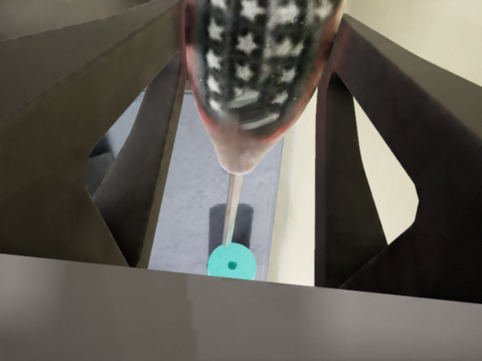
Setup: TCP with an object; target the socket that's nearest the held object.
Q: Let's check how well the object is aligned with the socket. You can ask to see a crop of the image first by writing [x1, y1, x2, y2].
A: [160, 200, 260, 300]
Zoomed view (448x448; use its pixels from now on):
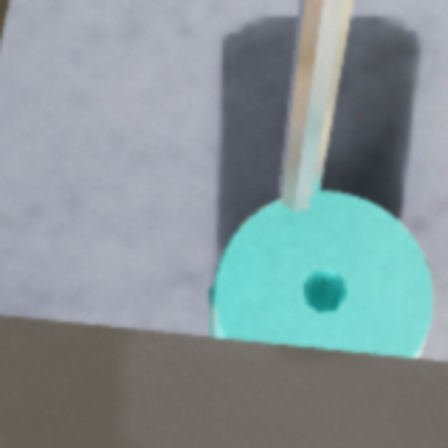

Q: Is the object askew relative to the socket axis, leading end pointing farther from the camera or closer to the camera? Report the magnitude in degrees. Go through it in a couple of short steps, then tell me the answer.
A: If it were straight, the object would be seen about 25° from end-on
It's seen about 21° from end-on
Its rear end leans 25 - 21 = 4° closer to the camera, so its leading end points farther from the camera
=> 4 degrees farther

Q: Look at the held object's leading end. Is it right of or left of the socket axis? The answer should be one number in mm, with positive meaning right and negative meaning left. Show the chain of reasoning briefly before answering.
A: Leading end at [298, 195], socket at [324, 290]
Gap along the axis ≈ 26.8 mm
Pushed straight in, it lands at [288, 274]
Its miss has a component of 38.2 px left
Scale that way ≈ 7.0 px/mm
Offset = 38.2 / 7.0 = 5.5 mm
=> -5.5

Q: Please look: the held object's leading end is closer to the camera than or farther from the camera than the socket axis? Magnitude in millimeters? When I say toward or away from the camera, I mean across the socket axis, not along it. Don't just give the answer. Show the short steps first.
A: Leading end at [298, 195], socket at [324, 290]
Gap along the axis ≈ 26.8 mm
Pushed straight in, it lands at [288, 274]
Its miss has a component of 10.6 px farther from the camera
Scale that way ≈ 6.64 px/mm
Offset = 10.6 / 6.64 = 1.6 mm
=> 1.6 mm farther

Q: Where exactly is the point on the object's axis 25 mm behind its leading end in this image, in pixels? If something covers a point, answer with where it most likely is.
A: [309, 118]

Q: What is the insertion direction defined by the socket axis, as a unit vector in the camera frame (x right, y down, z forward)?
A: [-0.08, 0.57, 0.82]

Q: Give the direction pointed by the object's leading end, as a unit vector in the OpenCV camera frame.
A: [-0.09, 0.51, 0.85]

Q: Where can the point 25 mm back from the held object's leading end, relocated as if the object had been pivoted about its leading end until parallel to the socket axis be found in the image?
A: [309, 105]

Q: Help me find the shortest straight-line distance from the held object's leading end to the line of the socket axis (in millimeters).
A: 5.7
